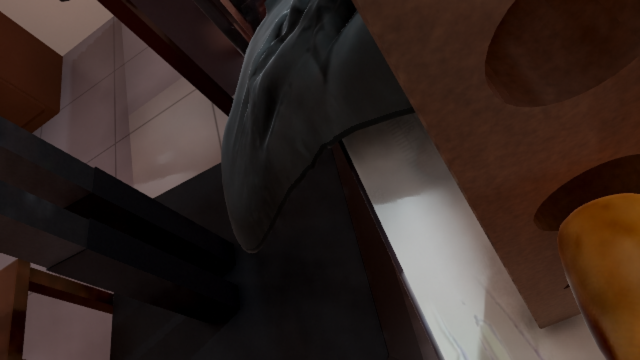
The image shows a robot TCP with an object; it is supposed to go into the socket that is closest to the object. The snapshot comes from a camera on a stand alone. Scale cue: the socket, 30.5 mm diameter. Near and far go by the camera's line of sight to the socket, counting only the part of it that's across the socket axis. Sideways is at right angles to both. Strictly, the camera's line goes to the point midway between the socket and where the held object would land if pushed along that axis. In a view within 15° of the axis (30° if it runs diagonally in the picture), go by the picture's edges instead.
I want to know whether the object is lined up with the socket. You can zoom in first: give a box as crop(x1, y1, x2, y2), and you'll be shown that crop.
crop(430, 80, 640, 290)
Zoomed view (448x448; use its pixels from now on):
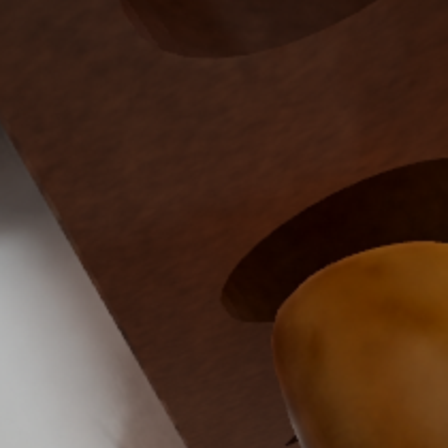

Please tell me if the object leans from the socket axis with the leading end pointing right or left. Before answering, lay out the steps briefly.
Leading end at (370, 268)
10 mm back along its center line: (406, 352)
If it were straight, that would be at (426, 346)
The difference has a component of 20.0 px left
At about 10.68 px/mm, that's 20.0 / 10.68 = 1.9 mm
Its back end leans asin(1.9 / 10) = 11° that way, so its leading end points right
Answer: Right

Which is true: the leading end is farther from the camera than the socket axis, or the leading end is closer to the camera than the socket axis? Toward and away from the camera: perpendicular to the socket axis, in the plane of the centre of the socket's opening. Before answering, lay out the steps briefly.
Leading end at (370, 268), socket at (351, 248)
Gap along the axis ≈ 4.0 mm
Pushed straight in, it lands at (349, 239)
Its miss has a component of 8.4 px closer to the camera
Scale that way ≈ 3.46 px/mm
Offset = 8.4 / 3.46 = 2.4 mm
Answer: Closer

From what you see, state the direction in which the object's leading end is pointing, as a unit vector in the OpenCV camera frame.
[-0.06, -0.84, 0.53]

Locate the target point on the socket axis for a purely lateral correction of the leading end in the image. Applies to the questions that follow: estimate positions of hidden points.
(372, 276)
